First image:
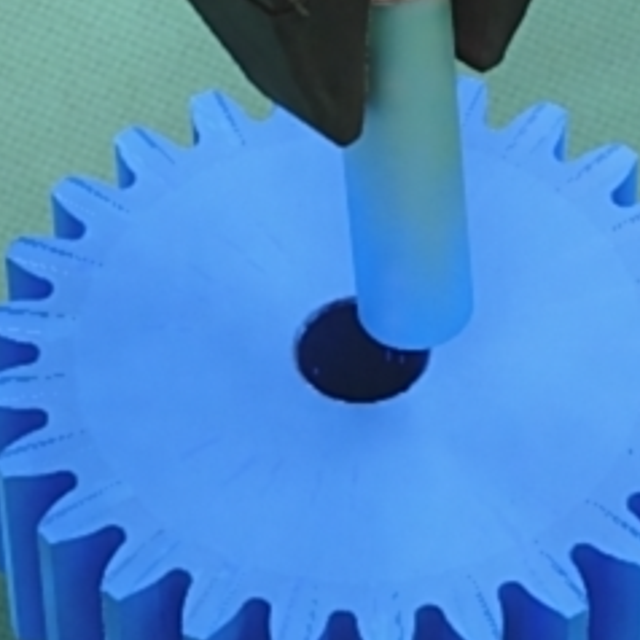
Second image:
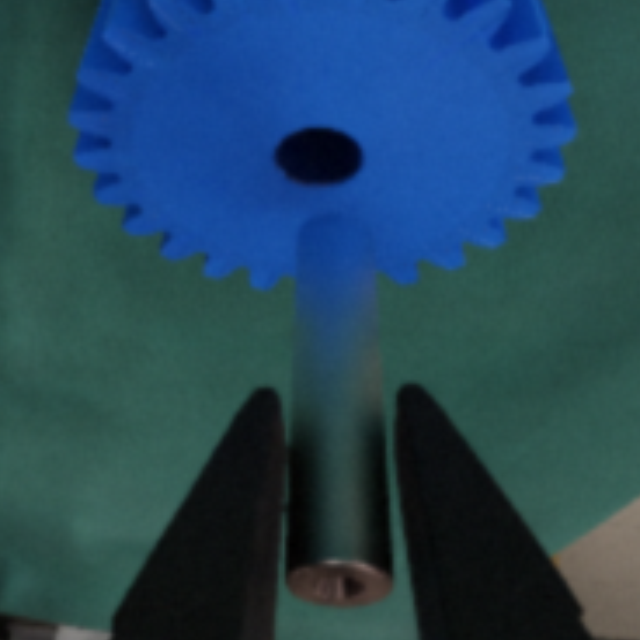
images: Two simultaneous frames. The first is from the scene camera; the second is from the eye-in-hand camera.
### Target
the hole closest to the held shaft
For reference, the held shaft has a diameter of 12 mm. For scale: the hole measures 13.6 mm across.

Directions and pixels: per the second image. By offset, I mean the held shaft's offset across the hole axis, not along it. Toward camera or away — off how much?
6.2 mm away from the camera.
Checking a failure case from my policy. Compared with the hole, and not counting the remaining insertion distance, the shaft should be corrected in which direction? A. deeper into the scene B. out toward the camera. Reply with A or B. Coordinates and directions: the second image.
B
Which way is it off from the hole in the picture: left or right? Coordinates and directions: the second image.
Right
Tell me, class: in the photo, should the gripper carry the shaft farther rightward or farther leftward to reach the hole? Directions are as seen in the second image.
It should carry it farther leftward.
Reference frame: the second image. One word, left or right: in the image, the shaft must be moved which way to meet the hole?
left
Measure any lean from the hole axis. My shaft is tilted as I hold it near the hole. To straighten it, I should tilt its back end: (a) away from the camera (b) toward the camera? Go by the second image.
a
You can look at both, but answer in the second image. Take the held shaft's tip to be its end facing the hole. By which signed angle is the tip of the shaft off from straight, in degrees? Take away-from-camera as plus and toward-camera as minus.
+5°
